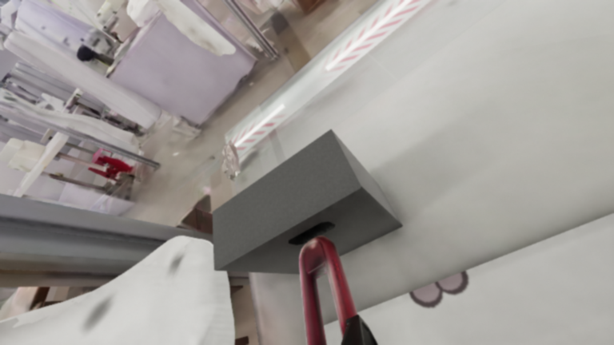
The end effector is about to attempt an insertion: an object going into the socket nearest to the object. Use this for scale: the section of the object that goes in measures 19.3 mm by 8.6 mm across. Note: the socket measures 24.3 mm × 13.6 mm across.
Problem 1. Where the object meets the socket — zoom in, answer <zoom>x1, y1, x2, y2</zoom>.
<zoom>220, 145, 420, 345</zoom>
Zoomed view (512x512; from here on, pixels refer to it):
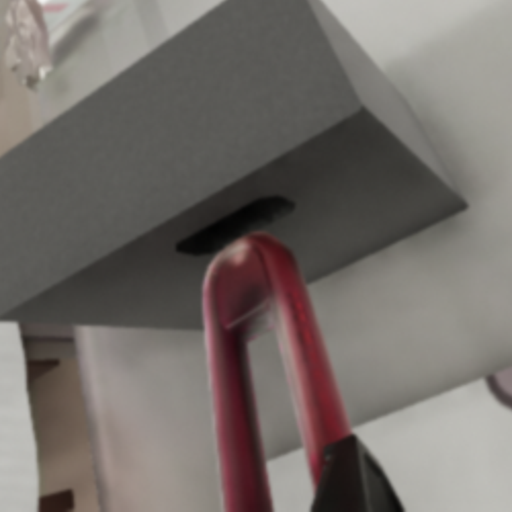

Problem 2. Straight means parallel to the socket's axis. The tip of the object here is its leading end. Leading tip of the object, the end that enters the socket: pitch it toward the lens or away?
Toward the lens

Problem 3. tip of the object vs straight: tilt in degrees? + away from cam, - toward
+19°

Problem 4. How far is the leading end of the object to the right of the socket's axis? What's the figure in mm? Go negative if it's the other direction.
0.4
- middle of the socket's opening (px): (235, 227)
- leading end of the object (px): (243, 245)
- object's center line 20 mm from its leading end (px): (262, 347)
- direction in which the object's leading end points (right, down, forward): [-0.13, -0.57, 0.81]
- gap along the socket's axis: 3.8 mm
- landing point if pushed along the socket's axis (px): (237, 226)
